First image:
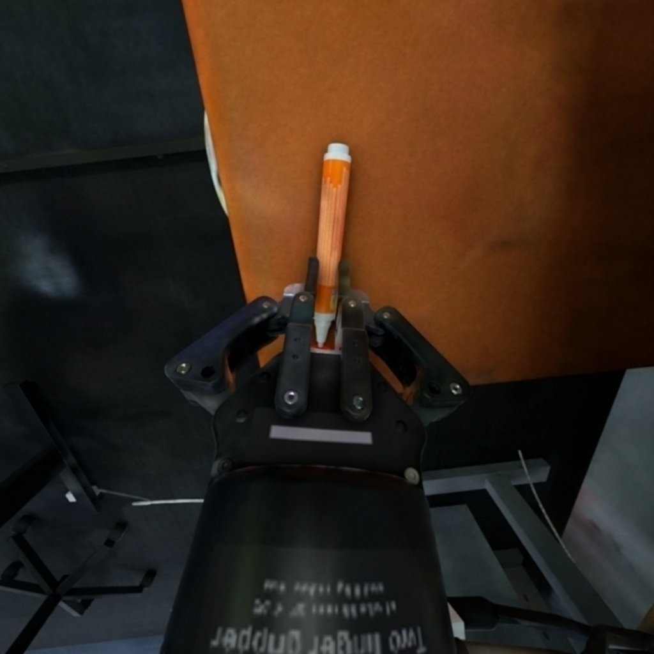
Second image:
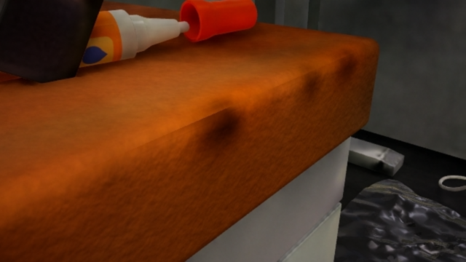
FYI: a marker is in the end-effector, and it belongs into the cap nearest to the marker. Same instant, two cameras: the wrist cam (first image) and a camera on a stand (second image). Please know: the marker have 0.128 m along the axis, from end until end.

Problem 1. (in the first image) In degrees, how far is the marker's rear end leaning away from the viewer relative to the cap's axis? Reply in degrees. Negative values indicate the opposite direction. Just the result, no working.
0
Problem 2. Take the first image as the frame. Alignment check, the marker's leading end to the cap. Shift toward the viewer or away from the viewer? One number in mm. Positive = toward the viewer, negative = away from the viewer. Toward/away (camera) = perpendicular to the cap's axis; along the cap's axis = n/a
+1.6
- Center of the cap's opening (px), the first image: [320, 349]
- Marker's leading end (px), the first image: [320, 347]
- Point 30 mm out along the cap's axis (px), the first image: [324, 311]
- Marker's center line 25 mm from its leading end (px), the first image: [323, 315]
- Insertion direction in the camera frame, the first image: [-0.10, 0.93, 0.34]
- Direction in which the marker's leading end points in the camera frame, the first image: [-0.09, 0.93, 0.35]
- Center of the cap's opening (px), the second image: [190, 21]
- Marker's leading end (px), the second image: [187, 26]
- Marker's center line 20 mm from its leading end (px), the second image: [137, 33]
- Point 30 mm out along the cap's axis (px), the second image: [110, 32]
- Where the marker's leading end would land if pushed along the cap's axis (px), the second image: [190, 25]
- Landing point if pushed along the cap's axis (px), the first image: [320, 348]
